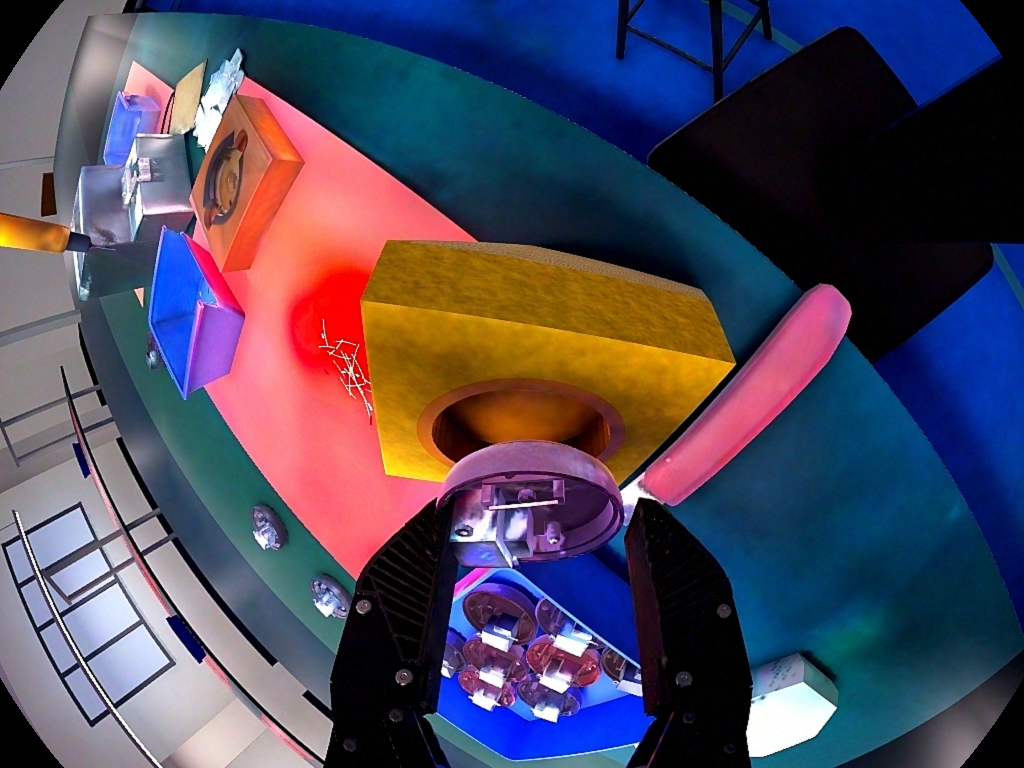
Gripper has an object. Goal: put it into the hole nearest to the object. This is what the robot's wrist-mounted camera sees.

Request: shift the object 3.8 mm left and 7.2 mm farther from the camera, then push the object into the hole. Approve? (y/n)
No. That move goes the wrong way. Swing the object's tail end 11° farther from the camera, pivoting on its leading end. Move the object 3.8 mm left and 7.2 mm closer to the camera. Then push it straight in.
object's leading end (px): [530, 486]
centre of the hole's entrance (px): [520, 441]
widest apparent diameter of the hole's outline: 178 px
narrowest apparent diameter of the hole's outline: 88 px
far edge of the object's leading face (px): [529, 523]
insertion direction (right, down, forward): [0.03, -0.80, 0.60]
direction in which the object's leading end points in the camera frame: [0.05, -0.67, 0.74]
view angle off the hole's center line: 61°
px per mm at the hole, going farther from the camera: 1.3
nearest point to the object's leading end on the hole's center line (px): [520, 478]
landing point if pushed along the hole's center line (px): [530, 451]
